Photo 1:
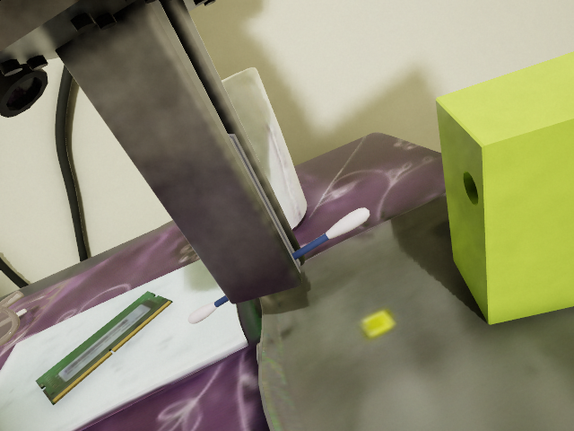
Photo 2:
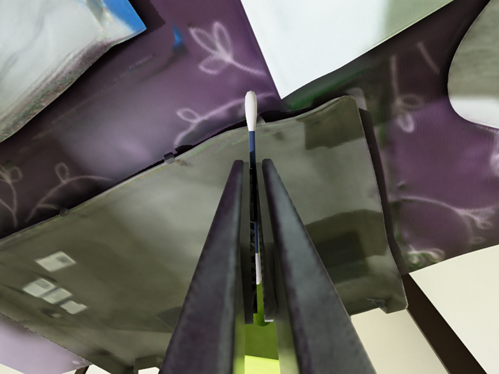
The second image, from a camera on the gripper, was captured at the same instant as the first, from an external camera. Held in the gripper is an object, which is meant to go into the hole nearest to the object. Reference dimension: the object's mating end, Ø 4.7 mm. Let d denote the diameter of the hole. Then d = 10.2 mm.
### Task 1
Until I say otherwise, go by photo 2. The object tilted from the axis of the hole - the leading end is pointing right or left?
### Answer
Left
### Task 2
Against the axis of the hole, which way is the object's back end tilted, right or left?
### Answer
Right
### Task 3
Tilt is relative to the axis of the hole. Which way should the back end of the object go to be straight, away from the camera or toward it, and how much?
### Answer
Toward the camera, 19.8 degrees.
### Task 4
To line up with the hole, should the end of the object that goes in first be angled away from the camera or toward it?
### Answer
away
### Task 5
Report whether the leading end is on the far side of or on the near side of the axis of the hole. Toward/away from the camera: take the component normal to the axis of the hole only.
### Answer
Near side
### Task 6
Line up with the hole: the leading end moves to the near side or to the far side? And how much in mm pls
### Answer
2.2 mm to the far side
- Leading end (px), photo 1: [369, 210]
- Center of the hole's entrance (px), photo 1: [470, 188]
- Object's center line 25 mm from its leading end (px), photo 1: [303, 251]
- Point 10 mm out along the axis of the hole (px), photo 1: [434, 198]
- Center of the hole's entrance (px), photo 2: [262, 316]
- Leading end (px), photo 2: [257, 283]
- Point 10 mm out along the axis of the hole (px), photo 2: [260, 304]
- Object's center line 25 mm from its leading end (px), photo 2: [255, 229]
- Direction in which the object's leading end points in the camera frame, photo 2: [0.04, 0.99, 0.16]
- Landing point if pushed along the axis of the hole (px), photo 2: [263, 320]
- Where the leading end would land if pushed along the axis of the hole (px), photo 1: [469, 181]
